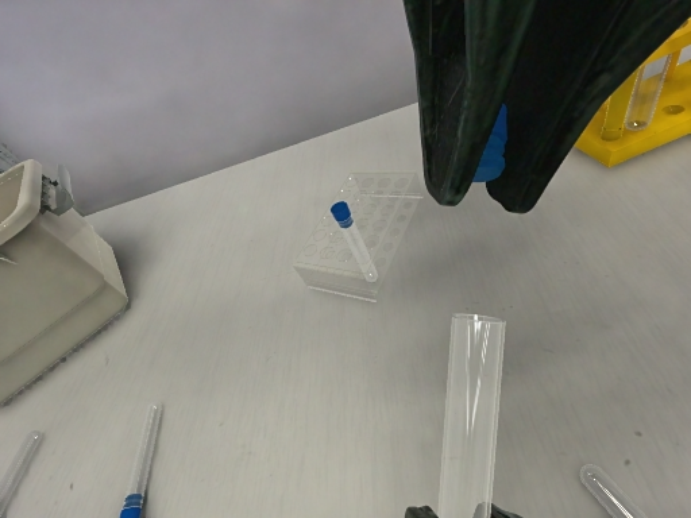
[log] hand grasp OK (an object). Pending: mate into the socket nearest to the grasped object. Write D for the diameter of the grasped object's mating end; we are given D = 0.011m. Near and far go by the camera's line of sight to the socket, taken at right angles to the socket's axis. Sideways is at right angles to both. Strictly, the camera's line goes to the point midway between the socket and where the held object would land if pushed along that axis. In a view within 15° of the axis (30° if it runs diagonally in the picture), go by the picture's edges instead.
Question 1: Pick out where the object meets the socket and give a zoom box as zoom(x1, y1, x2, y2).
zoom(320, 100, 550, 330)
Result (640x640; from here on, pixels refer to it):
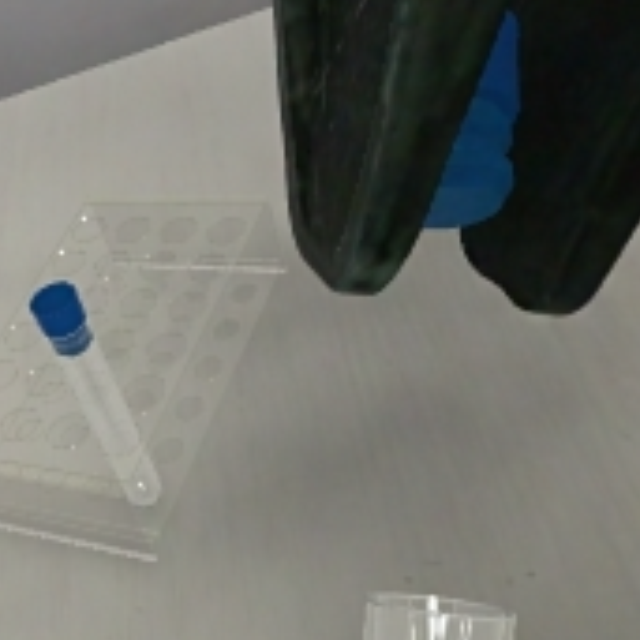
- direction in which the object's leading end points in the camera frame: [-0.05, 0.98, -0.18]

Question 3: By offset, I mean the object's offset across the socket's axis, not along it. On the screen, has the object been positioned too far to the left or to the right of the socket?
It has been positioned too far to the left.

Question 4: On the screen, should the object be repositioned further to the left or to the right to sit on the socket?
It should be repositioned further to the right.
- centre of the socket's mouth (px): (439, 604)

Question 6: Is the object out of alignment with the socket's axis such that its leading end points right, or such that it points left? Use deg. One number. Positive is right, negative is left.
5

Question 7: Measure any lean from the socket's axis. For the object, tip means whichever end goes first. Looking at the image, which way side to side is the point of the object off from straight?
Right
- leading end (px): (446, 208)

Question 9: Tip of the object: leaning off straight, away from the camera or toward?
Toward

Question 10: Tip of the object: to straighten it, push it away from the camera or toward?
Away

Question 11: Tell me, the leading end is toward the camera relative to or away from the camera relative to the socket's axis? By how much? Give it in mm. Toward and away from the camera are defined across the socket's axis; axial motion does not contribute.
Unclear from this view: somewhere between 4.0 mm toward and 8.0 mm away. I'd look again from closer, or from another side.
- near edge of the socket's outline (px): (439, 612)
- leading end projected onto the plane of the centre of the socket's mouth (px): (417, 599)
